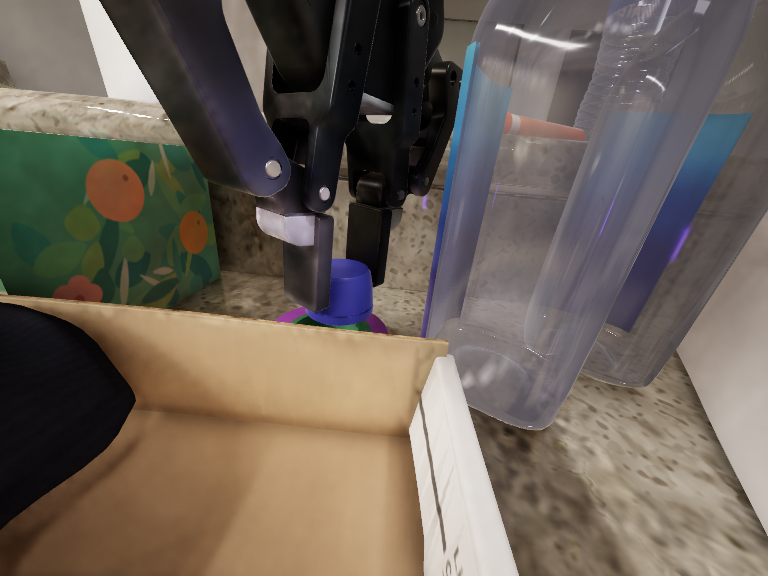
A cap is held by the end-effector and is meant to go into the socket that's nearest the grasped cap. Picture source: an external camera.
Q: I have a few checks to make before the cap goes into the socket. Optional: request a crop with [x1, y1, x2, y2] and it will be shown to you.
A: [280, 220, 440, 380]
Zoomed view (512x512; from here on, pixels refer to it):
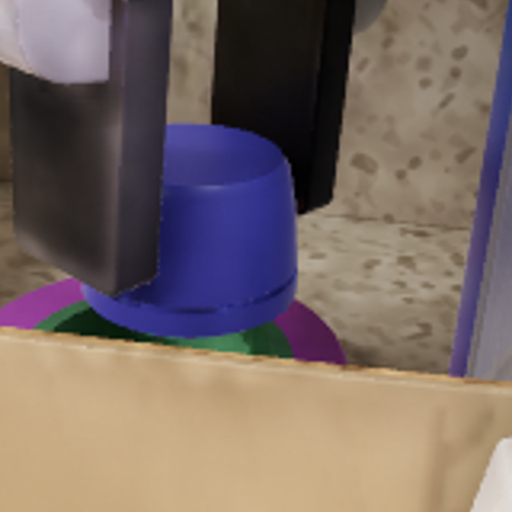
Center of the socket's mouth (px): (157, 353)
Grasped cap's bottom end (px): (191, 287)
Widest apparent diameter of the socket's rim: 240 px
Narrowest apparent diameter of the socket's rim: 130 px
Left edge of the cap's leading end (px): (82, 287)
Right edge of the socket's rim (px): (274, 352)
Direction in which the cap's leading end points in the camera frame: [-0.08, 0.91, 0.41]
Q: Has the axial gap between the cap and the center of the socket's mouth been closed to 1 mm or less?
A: No
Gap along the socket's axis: 11.8 mm
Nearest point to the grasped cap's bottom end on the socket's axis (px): (158, 286)
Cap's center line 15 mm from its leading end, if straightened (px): (193, 194)
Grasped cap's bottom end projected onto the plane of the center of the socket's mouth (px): (189, 353)
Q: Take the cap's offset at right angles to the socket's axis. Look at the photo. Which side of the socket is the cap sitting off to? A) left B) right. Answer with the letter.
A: B
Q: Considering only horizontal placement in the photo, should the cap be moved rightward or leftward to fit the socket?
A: It should be moved leftward.
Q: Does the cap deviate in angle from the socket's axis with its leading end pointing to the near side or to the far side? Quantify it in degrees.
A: 0 degrees
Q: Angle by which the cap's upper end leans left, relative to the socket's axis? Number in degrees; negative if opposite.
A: 0
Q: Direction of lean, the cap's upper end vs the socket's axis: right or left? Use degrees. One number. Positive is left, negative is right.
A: 0
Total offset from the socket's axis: 4.9 mm
